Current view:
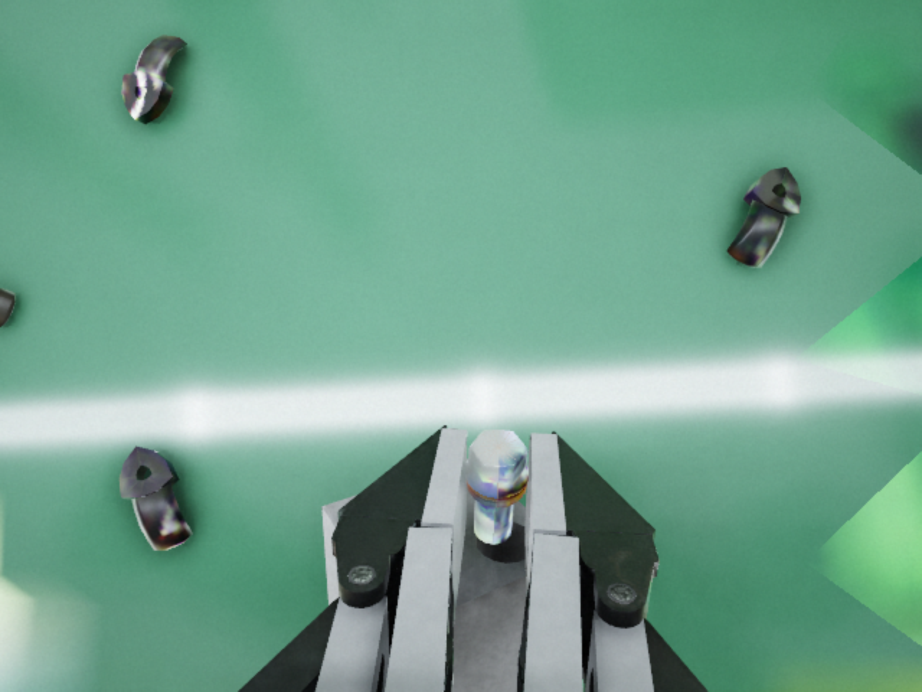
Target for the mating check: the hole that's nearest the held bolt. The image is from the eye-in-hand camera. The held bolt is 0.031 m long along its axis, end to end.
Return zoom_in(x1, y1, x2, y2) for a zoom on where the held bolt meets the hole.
zoom_in(380, 420, 600, 640)
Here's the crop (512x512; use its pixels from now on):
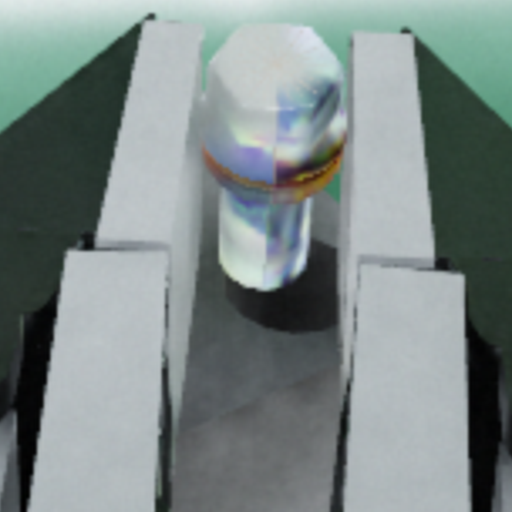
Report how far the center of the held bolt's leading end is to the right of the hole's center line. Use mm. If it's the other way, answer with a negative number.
-4
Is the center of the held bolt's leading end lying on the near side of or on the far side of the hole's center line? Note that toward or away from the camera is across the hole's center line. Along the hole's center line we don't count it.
far side
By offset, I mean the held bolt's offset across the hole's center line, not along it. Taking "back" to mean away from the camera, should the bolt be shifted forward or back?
forward
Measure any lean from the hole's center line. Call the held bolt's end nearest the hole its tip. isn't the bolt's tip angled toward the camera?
no
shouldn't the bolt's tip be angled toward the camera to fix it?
yes
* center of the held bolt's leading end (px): [262, 257]
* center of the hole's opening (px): [293, 282]
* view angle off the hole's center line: 49°
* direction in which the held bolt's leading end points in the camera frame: [-0.01, 0.78, 0.62]
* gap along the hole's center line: 2 mm
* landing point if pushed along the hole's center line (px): [261, 268]
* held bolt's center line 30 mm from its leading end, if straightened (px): [278, 27]
